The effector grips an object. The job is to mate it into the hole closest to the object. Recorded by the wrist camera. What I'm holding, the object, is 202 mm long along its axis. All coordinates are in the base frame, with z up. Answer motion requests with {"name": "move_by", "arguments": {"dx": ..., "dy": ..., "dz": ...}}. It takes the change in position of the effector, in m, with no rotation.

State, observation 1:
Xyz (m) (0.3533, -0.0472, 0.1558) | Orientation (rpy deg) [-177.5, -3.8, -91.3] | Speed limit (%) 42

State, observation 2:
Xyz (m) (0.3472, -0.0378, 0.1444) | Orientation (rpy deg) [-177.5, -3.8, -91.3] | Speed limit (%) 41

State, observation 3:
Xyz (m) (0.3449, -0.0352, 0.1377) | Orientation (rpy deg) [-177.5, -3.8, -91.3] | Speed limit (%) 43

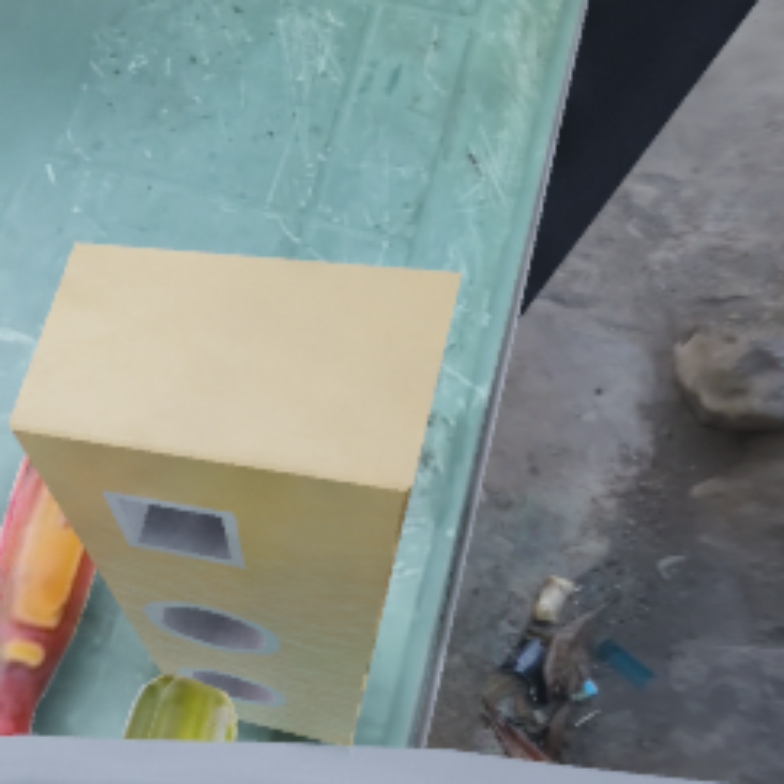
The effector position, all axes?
(0.3449, -0.0352, 0.1377)
